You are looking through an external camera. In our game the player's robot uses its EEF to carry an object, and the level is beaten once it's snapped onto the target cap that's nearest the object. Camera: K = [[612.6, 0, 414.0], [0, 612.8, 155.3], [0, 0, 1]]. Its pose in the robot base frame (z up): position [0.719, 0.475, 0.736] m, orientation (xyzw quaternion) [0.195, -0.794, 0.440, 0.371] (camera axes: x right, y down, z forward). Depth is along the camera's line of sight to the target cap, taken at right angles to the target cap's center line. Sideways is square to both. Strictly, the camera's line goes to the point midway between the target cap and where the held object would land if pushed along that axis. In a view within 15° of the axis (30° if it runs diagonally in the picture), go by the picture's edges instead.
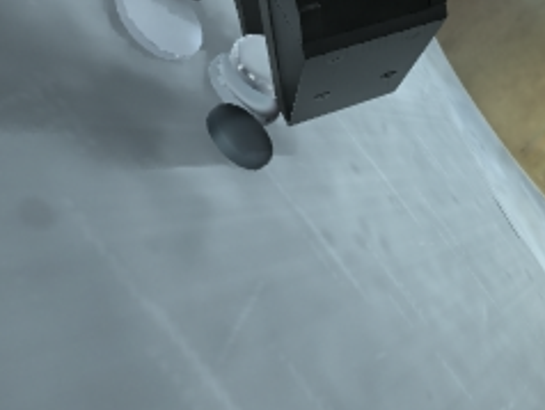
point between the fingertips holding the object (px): x=318, y=56
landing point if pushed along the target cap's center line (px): x=253, y=85
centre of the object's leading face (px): x=270, y=70
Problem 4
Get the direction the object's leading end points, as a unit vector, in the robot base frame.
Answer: [-0.29, -0.11, -0.95]
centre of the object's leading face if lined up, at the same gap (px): x=268, y=69
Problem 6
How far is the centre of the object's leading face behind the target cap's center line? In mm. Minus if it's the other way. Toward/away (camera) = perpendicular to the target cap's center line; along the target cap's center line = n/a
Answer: 0.7
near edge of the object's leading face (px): x=253, y=88
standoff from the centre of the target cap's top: 5.7 mm
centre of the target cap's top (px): x=251, y=84
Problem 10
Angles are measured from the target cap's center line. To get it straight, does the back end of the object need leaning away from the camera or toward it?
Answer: Away from the camera
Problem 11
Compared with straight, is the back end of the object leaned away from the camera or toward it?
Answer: Toward the camera
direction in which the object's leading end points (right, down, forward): [-0.54, 0.65, 0.54]
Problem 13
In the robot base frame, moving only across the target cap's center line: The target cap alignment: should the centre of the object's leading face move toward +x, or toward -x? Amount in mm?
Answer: +x, 0.7 mm
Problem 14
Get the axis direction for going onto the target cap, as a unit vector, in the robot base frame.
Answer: [0.00, 0.00, -1.00]
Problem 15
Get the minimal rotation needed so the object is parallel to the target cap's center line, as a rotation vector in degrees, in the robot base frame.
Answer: [7, -17, 0]
